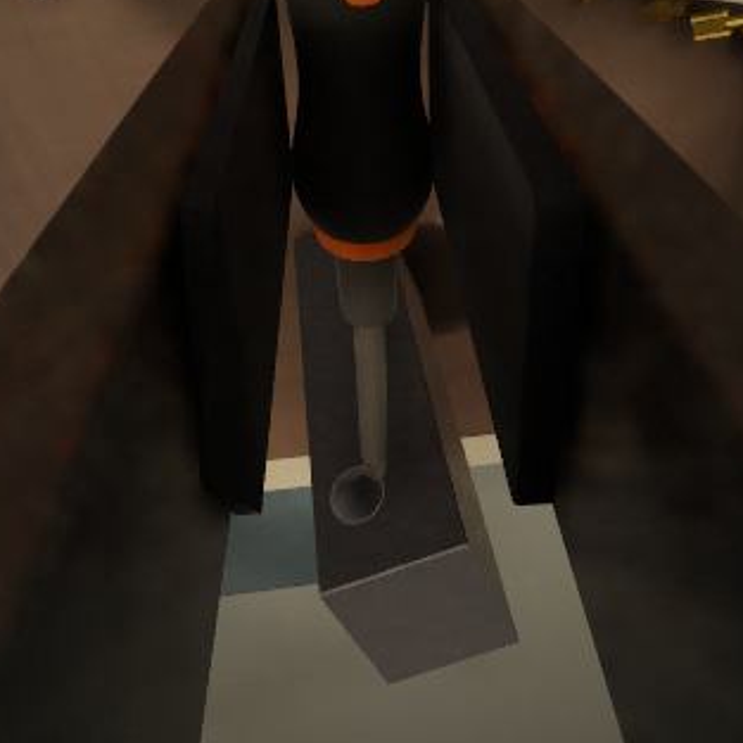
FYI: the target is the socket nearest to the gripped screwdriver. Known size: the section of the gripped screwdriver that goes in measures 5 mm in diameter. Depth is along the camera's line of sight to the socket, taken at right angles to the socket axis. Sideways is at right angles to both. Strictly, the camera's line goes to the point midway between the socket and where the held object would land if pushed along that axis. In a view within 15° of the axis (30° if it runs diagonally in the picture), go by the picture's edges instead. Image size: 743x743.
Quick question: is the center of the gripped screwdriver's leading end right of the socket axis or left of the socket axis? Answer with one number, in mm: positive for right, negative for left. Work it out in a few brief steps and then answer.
Leading end at (375, 477), socket at (357, 493)
Gap along the axis ≈ 4.1 mm
Pushed straight in, it lands at (382, 488)
Its miss has a component of 23.9 px right
Scale that way ≈ 5.37 px/mm
Offset = 23.9 / 5.37 = 4.5 mm
Answer: +4.5
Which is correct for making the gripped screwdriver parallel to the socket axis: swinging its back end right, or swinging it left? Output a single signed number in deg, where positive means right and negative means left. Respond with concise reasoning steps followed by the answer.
Leading end at (375, 477)
50 mm back along its center line: (367, 292)
If it were straight, that would be at (270, 302)
The difference has a component of 85.4 px right
At about 6.54 px/mm, that's 85.4 / 6.54 = 13.1 mm
Its back end leans asin(13.1 / 50) = 15° that way, so its leading end points left
Answer: -15
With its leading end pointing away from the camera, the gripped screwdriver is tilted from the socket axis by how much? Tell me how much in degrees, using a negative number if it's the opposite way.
+10
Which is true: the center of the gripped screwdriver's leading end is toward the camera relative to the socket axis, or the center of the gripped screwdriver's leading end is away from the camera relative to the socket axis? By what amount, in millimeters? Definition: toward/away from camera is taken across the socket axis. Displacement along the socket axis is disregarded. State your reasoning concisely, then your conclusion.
Leading end at (375, 477), socket at (357, 493)
Gap along the axis ≈ 4.1 mm
Pushed straight in, it lands at (382, 488)
Its miss has a component of 11.9 px toward the camera
Scale that way ≈ 4.67 px/mm
Offset = 11.9 / 4.67 = 2.5 mm
Answer: toward, 2.5 mm
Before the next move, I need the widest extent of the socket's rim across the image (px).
57 px
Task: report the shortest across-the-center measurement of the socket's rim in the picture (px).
46 px
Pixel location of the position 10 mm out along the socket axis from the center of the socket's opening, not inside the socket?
(339, 465)
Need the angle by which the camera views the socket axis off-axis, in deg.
35 deg
